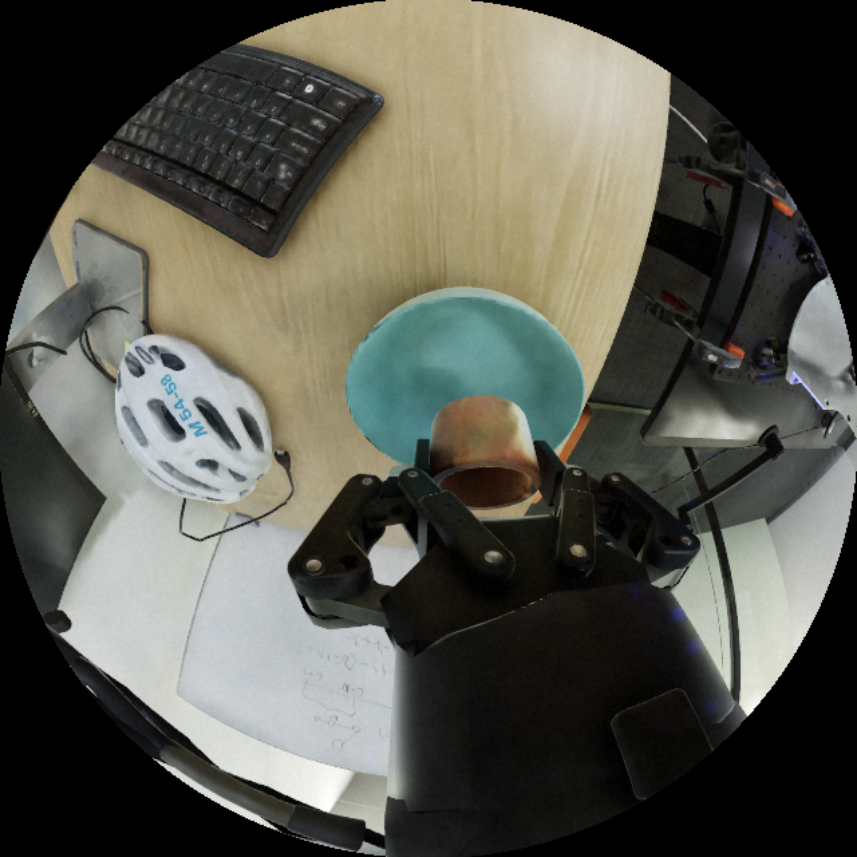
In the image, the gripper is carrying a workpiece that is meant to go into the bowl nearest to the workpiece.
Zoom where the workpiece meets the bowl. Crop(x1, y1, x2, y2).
crop(240, 140, 740, 640)
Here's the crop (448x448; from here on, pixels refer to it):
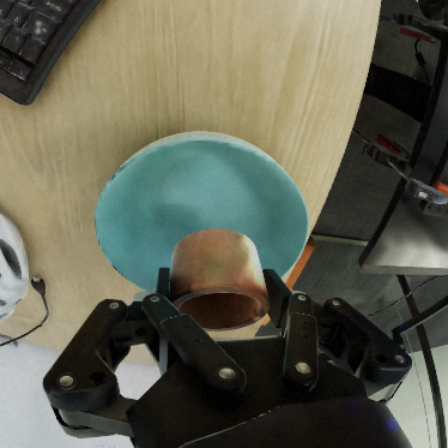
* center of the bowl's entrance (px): [201, 243]
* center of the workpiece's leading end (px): [214, 255]
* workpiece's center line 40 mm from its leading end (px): [217, 307]
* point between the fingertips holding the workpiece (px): [215, 278]
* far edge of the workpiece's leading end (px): [213, 277]
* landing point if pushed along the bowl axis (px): [213, 233]

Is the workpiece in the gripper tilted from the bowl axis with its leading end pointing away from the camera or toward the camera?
toward

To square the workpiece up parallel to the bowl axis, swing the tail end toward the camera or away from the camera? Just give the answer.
toward

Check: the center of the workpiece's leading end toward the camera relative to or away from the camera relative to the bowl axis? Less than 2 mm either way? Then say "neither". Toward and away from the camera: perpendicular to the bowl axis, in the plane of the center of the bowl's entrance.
toward

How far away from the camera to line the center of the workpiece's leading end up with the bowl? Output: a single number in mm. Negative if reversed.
10.5

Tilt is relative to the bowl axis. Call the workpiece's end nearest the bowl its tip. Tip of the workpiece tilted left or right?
Left

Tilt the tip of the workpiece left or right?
Right
